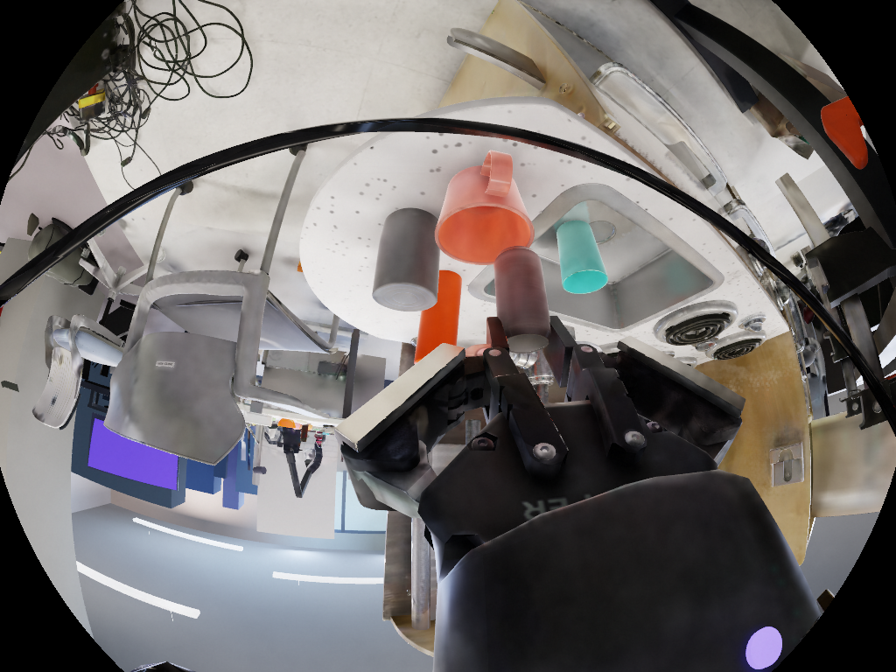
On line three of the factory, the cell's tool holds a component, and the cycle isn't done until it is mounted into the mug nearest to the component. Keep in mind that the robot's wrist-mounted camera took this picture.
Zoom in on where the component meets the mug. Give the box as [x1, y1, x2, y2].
[340, 180, 630, 470]
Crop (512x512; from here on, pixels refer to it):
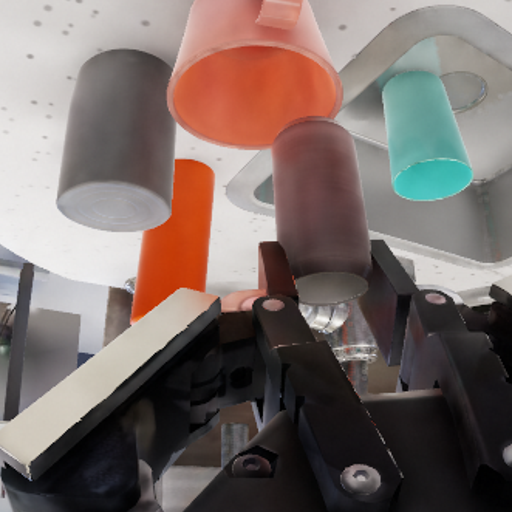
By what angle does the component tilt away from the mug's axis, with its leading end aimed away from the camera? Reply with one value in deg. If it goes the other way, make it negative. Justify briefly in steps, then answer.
If it were straight, the component would be seen about 56° from end-on
It's seen about 50° from end-on
Its back end leans 56 - 50 = 6° toward the camera, so its leading end points away from the camera
=> +6
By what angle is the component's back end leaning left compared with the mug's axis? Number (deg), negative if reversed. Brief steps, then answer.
Leading end at (311, 139)
50 mm back along its center line: (326, 276)
If it were straight, that would be at (322, 283)
The difference has a component of 3.0 px right
At about 3.46 px/mm, that's 3.0 / 3.46 = 0.9 mm
Its back end leans asin(0.9 / 50) = 1° that way, so its leading end points left
=> -1
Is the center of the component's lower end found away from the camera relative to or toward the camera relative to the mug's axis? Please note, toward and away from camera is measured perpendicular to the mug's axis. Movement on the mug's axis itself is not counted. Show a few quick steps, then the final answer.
Leading end at (311, 139), mug at (255, 102)
Gap along the axis ≈ 11.1 mm
Pushed straight in, it lands at (309, 112)
Its miss has a component of 13.4 px away from the camera
Scale that way ≈ 1.82 px/mm
Offset = 13.4 / 1.82 = 7.4 mm
=> away
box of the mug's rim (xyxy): [173, 46, 336, 147]
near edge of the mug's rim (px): (247, 46)
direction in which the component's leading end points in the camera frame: [0.03, -0.90, 0.44]
